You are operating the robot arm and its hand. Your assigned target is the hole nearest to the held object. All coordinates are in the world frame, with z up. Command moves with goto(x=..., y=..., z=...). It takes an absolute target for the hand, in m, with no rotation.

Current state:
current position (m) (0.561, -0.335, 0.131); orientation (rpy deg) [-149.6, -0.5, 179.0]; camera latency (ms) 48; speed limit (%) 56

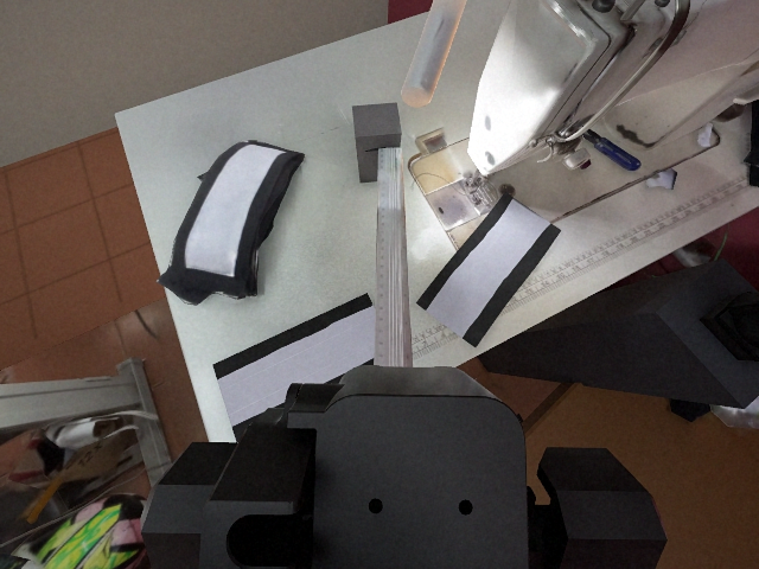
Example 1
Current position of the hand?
(0.561, -0.335, 0.131)
